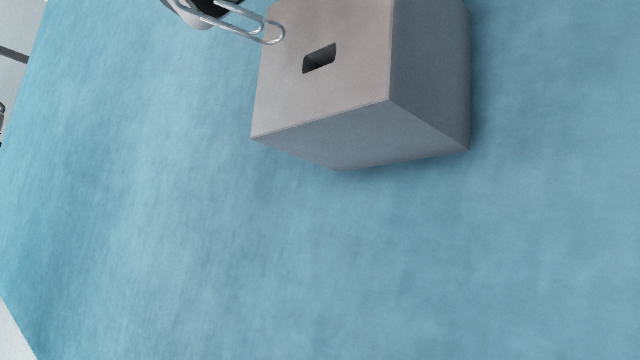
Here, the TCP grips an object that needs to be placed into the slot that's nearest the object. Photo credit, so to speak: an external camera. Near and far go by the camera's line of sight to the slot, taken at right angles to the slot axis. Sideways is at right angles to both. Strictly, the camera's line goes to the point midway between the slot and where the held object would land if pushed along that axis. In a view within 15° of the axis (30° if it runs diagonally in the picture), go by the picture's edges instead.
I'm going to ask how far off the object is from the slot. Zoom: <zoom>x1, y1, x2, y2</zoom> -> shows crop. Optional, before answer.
<zoom>130, 0, 350, 220</zoom>
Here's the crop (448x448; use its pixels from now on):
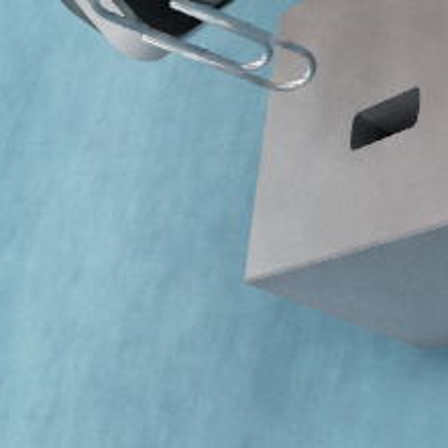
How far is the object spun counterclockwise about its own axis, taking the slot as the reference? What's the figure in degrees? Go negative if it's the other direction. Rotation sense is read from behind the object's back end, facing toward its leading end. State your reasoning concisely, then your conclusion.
Across its leading end, its midline runs from x=296, y=93 to x=325, y=64
Matched to the slot, that would run from x=296, y=88 to x=325, y=69
So it's rolled about 15° counterclockwise
Final answer: 15
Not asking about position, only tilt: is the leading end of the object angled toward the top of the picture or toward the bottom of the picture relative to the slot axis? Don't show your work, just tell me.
Up
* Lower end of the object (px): x=310, y=79
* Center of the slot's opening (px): x=384, y=119
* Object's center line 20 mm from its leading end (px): x=163, y=17
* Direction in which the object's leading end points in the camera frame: [0.75, 0.13, 0.64]
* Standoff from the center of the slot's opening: 12.7 mm
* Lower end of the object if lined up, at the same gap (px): x=313, y=75
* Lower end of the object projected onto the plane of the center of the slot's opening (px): x=381, y=122
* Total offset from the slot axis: 0.6 mm
